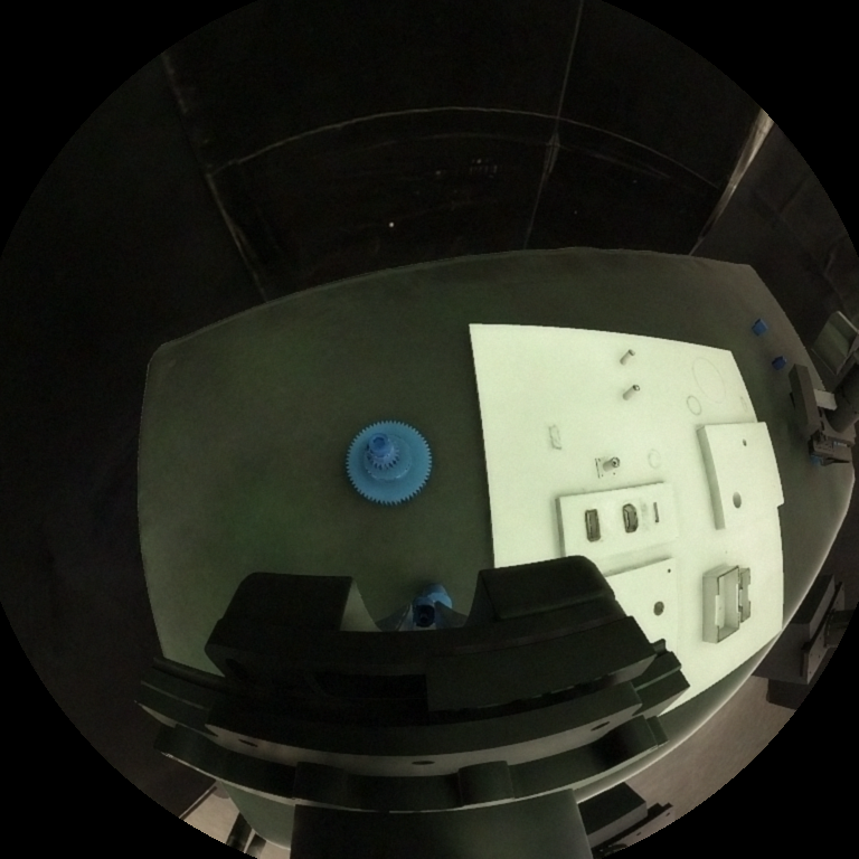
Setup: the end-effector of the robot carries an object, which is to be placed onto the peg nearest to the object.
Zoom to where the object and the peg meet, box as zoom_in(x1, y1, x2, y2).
zoom_in(370, 530, 490, 650)
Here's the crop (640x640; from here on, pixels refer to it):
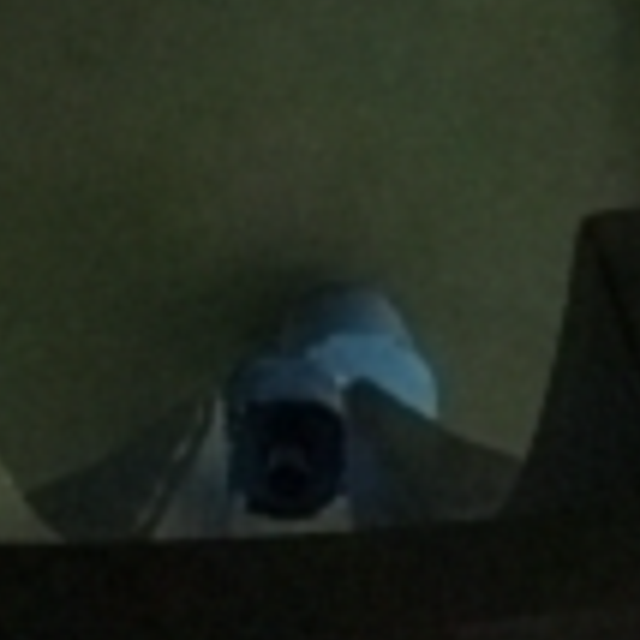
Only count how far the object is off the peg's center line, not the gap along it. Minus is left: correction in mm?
8 mm
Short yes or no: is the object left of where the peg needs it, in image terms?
Yes
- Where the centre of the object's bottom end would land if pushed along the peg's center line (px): [284, 409]
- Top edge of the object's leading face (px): [284, 351]
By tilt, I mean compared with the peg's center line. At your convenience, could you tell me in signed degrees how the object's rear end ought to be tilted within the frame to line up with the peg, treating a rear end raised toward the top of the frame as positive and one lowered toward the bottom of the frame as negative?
+5°
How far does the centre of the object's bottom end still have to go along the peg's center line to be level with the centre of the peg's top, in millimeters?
Hard to tell from nearly end-on: probably 0 to 18 mm. A side view would settle it.
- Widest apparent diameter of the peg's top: 156 px
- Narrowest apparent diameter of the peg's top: 143 px
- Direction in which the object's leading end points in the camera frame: [-0.03, 0.28, 0.96]
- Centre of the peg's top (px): [359, 404]
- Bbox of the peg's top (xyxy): [281, 332, 436, 476]
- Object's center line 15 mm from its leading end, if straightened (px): [285, 447]
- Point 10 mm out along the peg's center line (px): [364, 422]
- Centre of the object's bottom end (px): [284, 417]
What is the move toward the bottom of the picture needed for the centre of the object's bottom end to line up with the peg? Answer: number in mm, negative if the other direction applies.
0
